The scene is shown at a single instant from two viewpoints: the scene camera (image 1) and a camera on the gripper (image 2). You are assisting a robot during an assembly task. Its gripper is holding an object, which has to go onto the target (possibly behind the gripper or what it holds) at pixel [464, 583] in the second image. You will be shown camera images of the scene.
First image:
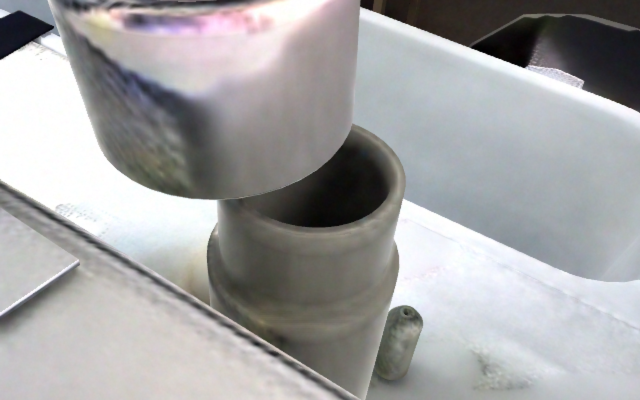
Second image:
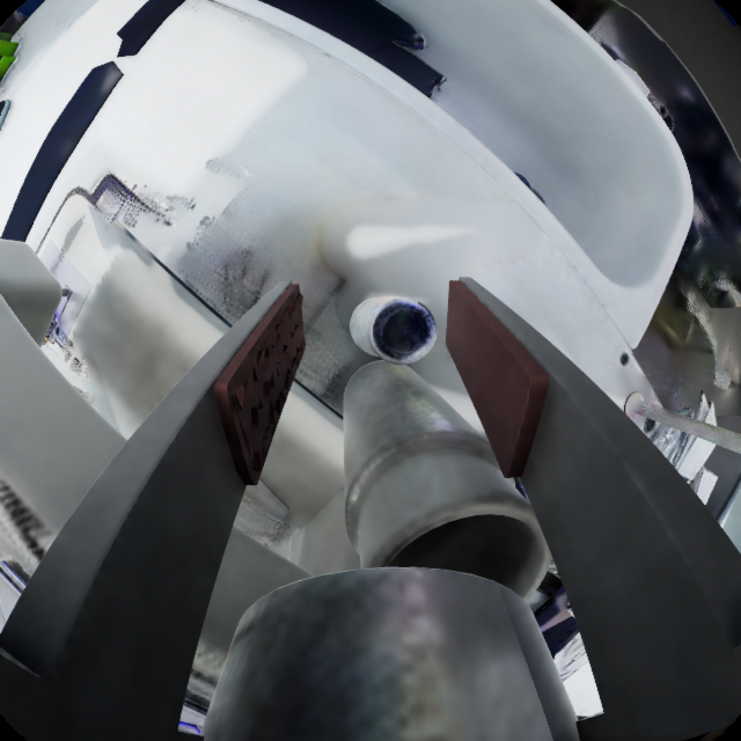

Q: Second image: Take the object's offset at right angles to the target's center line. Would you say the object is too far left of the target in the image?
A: Yes
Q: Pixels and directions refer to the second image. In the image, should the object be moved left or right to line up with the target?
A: Right
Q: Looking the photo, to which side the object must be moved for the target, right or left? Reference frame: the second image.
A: Right
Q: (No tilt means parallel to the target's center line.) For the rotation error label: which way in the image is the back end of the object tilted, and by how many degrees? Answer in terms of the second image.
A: Left, 5.0°
